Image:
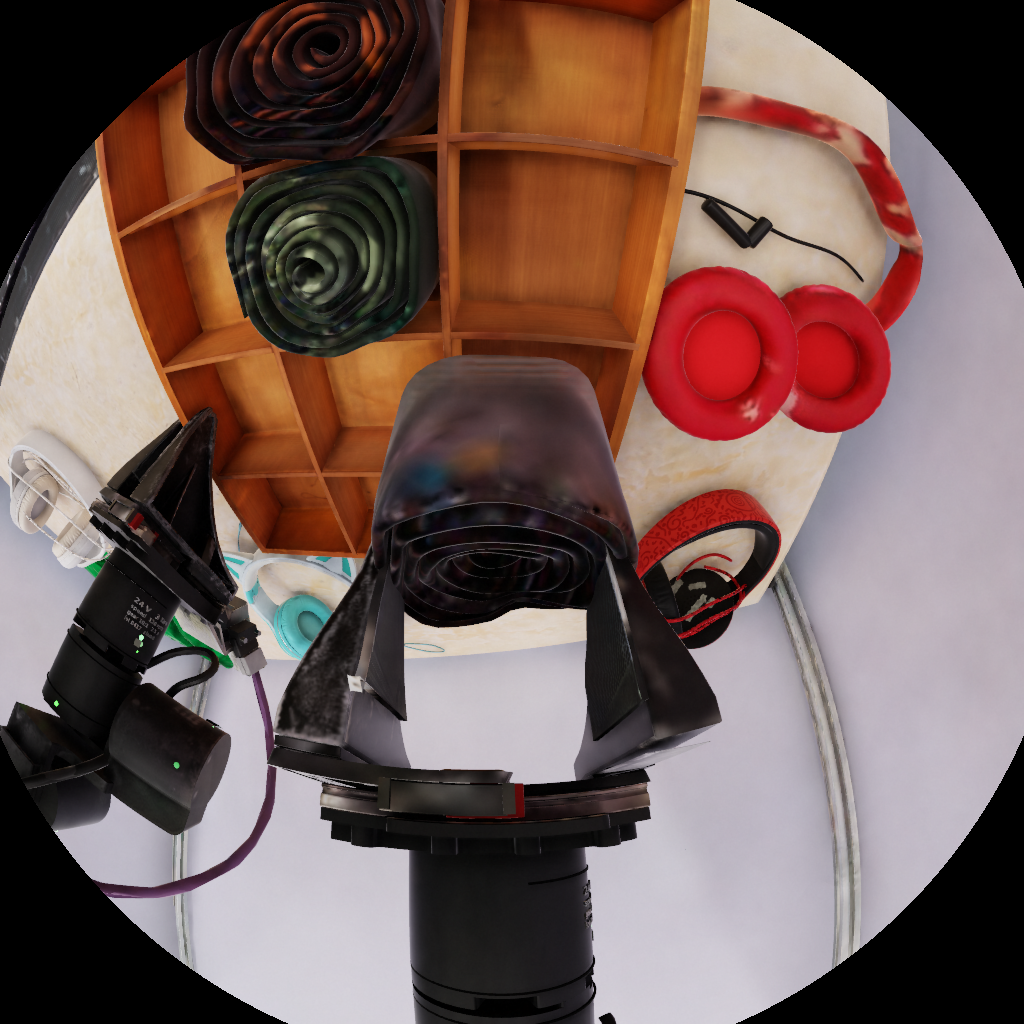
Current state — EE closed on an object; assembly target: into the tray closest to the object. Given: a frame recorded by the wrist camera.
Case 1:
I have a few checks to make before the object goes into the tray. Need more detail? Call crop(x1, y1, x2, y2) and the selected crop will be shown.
crop(300, 200, 720, 620)
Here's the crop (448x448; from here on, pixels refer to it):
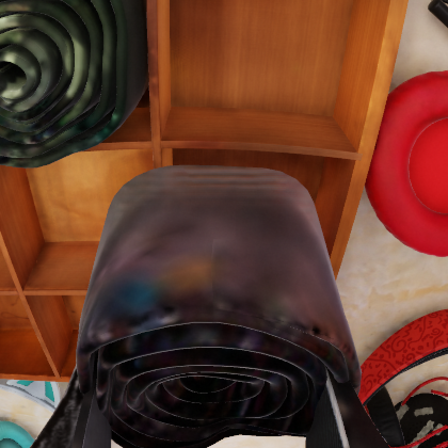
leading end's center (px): (210, 250)
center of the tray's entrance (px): (252, 230)
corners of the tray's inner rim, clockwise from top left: (160, 148), (356, 159), (319, 294), (168, 291)
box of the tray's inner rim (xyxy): [160, 148, 356, 294]
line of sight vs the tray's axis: 35.8°
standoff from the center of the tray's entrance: 25.2 mm
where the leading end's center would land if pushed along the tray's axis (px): (210, 216)
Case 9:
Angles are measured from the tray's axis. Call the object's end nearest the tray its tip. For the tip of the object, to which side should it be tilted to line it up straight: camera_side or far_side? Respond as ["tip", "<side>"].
["tip", "far_side"]
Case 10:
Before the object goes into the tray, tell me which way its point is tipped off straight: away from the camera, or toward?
Toward
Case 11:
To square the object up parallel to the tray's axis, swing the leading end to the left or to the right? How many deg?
0.1° left
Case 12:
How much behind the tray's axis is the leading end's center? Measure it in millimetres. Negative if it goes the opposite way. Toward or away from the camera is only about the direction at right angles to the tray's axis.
-9.2
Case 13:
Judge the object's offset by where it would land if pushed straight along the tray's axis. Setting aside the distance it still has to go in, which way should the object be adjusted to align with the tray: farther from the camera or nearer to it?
Farther
